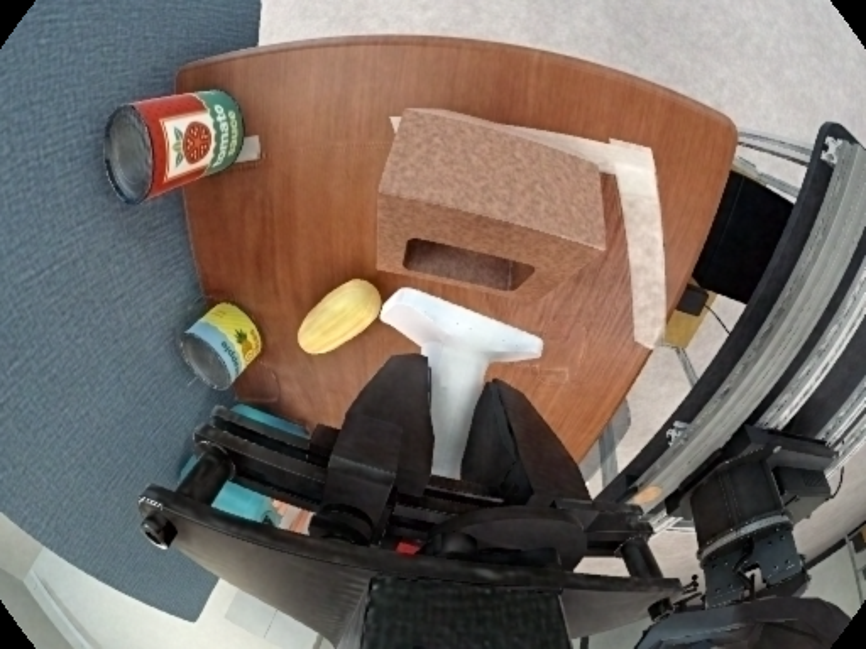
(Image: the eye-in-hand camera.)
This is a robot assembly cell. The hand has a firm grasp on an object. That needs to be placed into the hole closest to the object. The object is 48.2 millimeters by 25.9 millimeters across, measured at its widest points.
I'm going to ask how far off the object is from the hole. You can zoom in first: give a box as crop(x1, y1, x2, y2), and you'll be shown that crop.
crop(200, 10, 690, 500)
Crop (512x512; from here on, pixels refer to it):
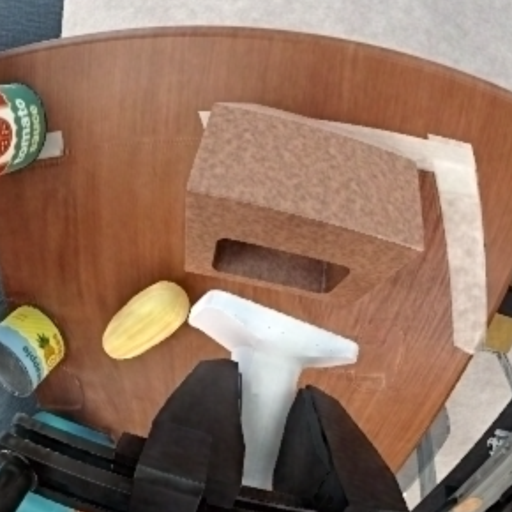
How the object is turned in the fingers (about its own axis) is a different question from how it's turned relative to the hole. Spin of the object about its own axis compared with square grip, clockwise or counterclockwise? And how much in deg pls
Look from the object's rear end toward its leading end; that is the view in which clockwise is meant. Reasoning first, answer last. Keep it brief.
Across its leading end, its midline runs from (199, 298) to (340, 350)
Square in the fingers, that would run from (197, 302) to (347, 348)
So it's rolled about 12° clockwise
So: 12 degrees clockwise
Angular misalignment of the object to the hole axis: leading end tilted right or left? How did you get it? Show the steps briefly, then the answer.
Leading end at (275, 326)
30 mm back along its center line: (250, 425)
If it were straight, that would be at (260, 427)
The difference has a component of 9.6 px left
At about 3.55 px/mm, that's 9.6 / 3.55 = 2.7 mm
Its rear end leans asin(2.7 / 30) = 5° that way, so its leading end points right
So: right
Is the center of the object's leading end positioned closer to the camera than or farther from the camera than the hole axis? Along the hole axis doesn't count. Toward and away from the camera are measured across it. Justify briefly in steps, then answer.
Leading end at (275, 326), hole at (278, 268)
Gap along the axis ≈ 32.8 mm
Pushed straight in, it lands at (288, 232)
Its miss has a component of 37.3 px closer to the camera
Scale that way ≈ 1.3 px/mm
Offset = 37.3 / 1.3 = 28.7 mm
So: closer
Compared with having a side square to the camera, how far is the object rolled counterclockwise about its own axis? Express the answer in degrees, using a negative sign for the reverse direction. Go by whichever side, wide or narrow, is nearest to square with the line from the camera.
-22
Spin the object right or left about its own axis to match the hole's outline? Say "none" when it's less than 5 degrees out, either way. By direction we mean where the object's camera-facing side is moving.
left
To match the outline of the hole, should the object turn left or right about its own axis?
left
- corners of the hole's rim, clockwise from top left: (216, 236), (354, 268), (326, 295), (210, 270)
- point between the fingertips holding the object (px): (256, 404)
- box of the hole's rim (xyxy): [210, 236, 354, 295]
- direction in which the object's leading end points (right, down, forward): [0.25, -0.93, 0.27]
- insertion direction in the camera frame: [0.16, -0.95, 0.27]
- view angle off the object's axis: 73 degrees
